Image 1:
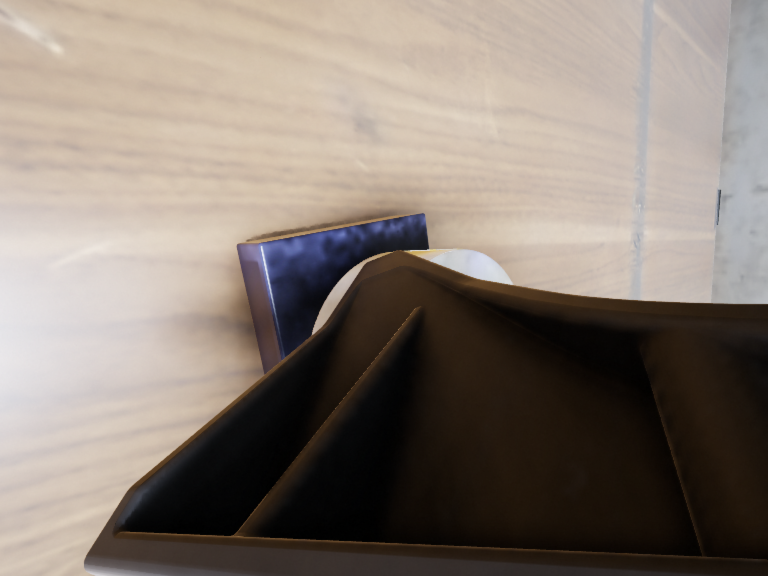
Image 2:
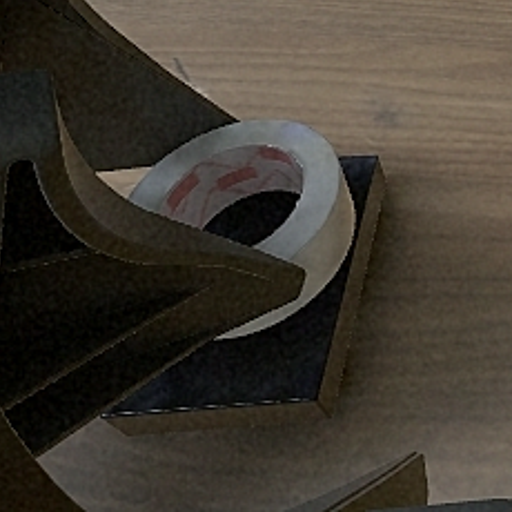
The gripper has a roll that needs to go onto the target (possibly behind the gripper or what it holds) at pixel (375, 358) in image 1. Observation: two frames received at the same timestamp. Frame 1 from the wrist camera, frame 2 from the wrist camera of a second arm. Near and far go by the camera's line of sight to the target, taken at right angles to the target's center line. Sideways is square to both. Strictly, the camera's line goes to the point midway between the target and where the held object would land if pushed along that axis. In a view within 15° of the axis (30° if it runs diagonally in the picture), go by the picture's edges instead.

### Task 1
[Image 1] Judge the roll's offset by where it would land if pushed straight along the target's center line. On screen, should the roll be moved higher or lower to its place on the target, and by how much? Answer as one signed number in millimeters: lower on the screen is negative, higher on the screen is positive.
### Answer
-3.6 mm
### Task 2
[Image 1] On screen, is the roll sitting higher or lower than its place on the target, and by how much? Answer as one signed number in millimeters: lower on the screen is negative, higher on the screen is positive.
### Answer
+3.6 mm
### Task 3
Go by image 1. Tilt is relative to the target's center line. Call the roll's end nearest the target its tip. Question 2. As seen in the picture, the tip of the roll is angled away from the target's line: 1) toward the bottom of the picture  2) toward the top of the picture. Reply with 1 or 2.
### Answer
1
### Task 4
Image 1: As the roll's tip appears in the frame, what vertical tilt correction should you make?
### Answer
Tip tilted up
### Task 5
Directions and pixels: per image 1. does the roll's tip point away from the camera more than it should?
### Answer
no
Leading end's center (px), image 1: (395, 354)
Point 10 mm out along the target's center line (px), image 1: (394, 365)
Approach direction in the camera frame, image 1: [-0.63, -0.07, 0.77]
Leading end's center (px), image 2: (256, 241)
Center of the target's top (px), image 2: (259, 265)
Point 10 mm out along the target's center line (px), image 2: (250, 251)
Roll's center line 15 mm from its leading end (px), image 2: (244, 218)
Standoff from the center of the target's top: 10.3 mm
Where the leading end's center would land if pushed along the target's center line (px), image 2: (265, 255)
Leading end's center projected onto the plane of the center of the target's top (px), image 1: (376, 348)
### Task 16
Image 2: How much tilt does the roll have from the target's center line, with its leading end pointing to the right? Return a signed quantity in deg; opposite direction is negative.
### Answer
-3
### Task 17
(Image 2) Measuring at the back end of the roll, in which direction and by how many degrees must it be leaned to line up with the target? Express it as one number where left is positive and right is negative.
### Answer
+3°
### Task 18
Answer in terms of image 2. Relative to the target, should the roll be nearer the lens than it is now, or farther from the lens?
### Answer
Nearer
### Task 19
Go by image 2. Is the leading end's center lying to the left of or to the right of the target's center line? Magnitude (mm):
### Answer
Right, 3.2 mm
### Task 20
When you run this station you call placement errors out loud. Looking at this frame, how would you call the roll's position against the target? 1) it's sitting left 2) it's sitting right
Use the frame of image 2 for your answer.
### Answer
2
